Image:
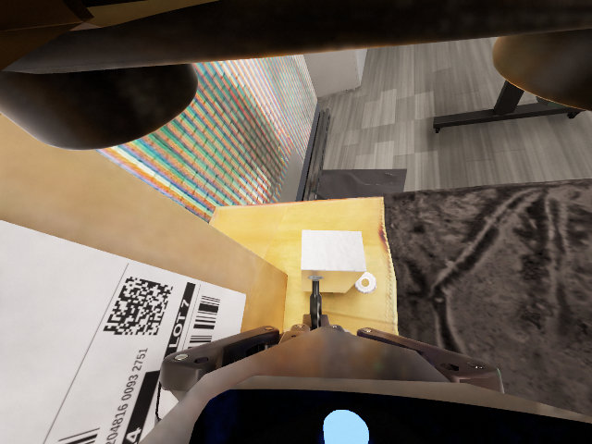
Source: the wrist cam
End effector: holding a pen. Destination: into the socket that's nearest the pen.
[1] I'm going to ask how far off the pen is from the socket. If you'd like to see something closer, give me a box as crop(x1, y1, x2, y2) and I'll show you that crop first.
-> crop(250, 240, 350, 340)
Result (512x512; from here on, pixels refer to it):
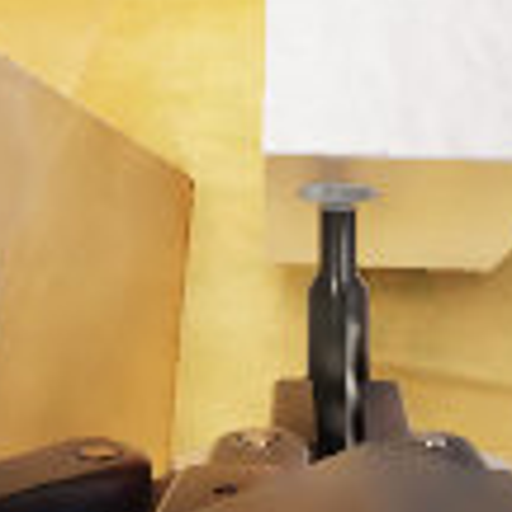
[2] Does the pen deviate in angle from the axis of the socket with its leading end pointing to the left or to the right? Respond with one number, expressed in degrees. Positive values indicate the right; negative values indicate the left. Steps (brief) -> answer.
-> Leading end at x=337, y=206
30 mm back along its center line: x=337, y=398
If it were straight, that would be at x=339, y=413
The difference has a component of 2.1 px to the left
At about 6.63 px/mm, that's 2.1 / 6.63 = 0.3 mm
Its tail end leans asin(0.3 / 30) = 1° that way, so its leading end points to the right
=> 1
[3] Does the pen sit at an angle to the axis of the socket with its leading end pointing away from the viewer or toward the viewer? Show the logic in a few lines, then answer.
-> If it were straight, the pen would be seen about 76° from end-on
It's seen about 102° from end-on
Its tail end leans 102 - 76 = 26° away from the viewer, so its leading end points toward the viewer
=> Toward
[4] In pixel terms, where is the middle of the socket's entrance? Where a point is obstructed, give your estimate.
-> x=337, y=193
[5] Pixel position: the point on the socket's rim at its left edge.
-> x=304, y=193
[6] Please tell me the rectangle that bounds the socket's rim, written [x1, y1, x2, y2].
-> [304, 184, 371, 202]
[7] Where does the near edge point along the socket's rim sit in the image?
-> x=337, y=184
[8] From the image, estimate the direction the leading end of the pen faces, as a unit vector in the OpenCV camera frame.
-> [0.01, -1.00, 0.07]
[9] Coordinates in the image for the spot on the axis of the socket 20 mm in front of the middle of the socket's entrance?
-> x=339, y=325
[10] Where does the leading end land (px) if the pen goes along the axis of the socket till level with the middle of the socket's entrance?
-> x=337, y=194
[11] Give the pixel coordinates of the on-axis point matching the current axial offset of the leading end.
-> x=337, y=206
